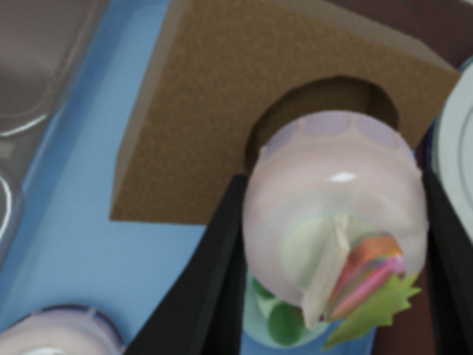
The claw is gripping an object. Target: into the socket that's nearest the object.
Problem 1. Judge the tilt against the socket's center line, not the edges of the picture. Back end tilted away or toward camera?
toward

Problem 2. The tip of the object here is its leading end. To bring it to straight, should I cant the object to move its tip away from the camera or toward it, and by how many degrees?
Tip toward the camera, 16°

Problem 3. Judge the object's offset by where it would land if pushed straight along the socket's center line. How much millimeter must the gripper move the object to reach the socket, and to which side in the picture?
3.1 mm to the right

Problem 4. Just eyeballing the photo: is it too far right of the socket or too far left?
It's too far left.

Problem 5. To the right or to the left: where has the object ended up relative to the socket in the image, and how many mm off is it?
To the left, 3.1 mm

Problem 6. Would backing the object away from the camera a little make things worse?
Yes

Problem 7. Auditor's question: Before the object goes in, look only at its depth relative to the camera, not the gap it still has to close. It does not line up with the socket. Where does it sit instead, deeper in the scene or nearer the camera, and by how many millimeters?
Deeper in the scene, 7.1 mm

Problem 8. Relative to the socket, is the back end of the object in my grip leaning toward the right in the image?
No

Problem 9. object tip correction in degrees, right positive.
-16

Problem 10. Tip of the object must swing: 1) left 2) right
1
